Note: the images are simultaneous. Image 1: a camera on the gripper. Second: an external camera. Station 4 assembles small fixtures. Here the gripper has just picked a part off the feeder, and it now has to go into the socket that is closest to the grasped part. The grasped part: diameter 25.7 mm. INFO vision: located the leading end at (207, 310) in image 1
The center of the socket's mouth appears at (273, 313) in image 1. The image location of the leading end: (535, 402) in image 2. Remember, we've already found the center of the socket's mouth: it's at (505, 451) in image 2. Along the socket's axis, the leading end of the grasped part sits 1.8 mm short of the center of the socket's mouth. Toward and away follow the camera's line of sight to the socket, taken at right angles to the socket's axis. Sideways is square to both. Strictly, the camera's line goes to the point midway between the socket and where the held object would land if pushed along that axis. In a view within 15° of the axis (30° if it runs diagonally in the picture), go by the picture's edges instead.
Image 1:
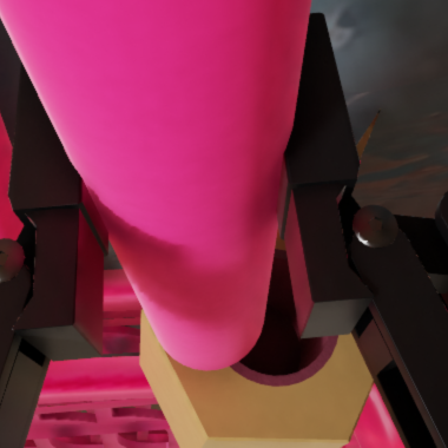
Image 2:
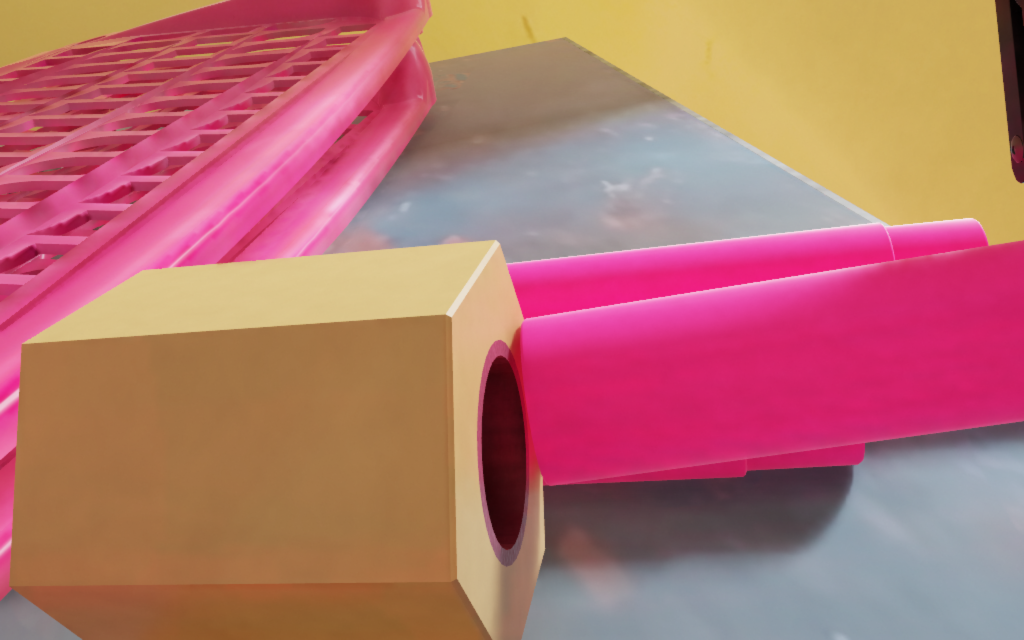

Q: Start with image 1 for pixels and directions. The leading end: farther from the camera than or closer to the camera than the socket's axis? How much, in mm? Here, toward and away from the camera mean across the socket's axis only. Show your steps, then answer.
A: Image 1: leading end at (207, 310), socket at (273, 313)
Image 2: leading end at (535, 402), socket at (505, 451)
Let g be the gap along the axis, d the offset away from image 1's camera, and s the offset to the right in image 1
s ≈ -13.7 mm
In image 1 it looks -7.4 mm out along the axis: 0.31 g + 0.94 d + 0.12 s = -7.4
In image 2 it looks 4.9 mm out along the axis: 0.97 g + 0.01 d - 0.23 s = 4.9
Solving: g = 1.9 mm, d = -6.7 mm
Final answer: 6.7 mm closer
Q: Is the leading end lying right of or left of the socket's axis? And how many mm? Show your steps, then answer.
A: Leading end at (207, 310), socket at (273, 313)
Gap along the axis ≈ 1.8 mm
Pushed straight in, it lands at (207, 312)
Its miss has a component of 60.6 px left
Scale that way ≈ 4.42 px/mm
Offset = 60.6 / 4.42 = 13.7 mm
Final answer: 13.7 mm left
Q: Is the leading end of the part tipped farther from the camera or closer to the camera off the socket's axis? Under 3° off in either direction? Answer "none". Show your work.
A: Leading end at (207, 310)
50 mm back along its center line: (197, 241)
If it were straight, that would be at (233, 228)
The difference has a component of 27.1 px closer to the camera
At about 5.62 px/mm, that's 27.1 / 5.62 = 4.8 mm
Its rear end leans asin(4.8 / 50) = 6° that way, so its leading end points farther from the camera
Final answer: farther
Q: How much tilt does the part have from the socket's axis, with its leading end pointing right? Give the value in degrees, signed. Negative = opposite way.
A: 5
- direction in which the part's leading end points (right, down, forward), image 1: [0.04, 0.52, 0.86]
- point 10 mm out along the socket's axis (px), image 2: (576, 448)
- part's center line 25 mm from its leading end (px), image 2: (699, 377)
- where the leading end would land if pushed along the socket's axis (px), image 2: (524, 402)
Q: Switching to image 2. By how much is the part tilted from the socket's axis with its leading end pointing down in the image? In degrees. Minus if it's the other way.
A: 6
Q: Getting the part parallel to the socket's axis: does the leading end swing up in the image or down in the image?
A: up
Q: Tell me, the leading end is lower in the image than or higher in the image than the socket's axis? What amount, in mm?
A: 7.0 mm higher
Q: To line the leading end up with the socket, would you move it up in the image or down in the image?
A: down
